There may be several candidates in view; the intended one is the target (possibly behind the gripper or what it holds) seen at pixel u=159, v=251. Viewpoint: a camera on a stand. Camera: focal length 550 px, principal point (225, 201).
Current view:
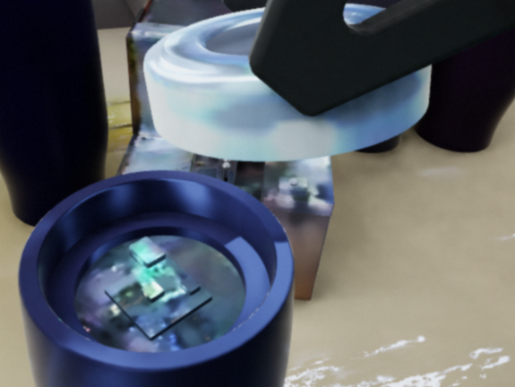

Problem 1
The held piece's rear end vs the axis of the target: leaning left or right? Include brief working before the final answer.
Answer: Leading end at (286, 101)
10 mm back along its center line: (283, 57)
If it were straight, that would be at (292, 59)
The difference has a component of 7.6 px left
At about 4.68 px/mm, that's 7.6 / 4.68 = 1.6 mm
Its rear end leans asin(1.6 / 10) = 9° that way, so its leading end points right
Answer: Left
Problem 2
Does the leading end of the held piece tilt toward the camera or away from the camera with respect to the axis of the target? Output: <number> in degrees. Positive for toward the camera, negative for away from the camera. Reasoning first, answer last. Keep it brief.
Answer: If it were straight, the held piece would be seen about 60° from end-on
It's seen about 70° from end-on
Its rear end leans 70 - 60 = 10° away from the camera, so its leading end points toward the camera
Answer: 10
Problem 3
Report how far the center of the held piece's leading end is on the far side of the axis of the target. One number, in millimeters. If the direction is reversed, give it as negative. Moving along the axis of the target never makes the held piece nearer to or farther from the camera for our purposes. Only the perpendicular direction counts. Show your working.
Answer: Leading end at (286, 101), target at (159, 251)
Gap along the axis ≈ 43.3 mm
Pushed straight in, it lands at (267, 239)
Its miss has a component of 16.8 px away from the camera
Scale that way ≈ 2.63 px/mm
Offset = 16.8 / 2.63 = 6.4 mm
Answer: 6.4
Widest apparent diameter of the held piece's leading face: 275 px
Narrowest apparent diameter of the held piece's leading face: 98 px
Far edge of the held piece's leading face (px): (280, 62)
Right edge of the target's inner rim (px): (276, 256)
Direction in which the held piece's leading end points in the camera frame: [0.11, 0.86, 0.50]
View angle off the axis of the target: 44°
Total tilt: 14°
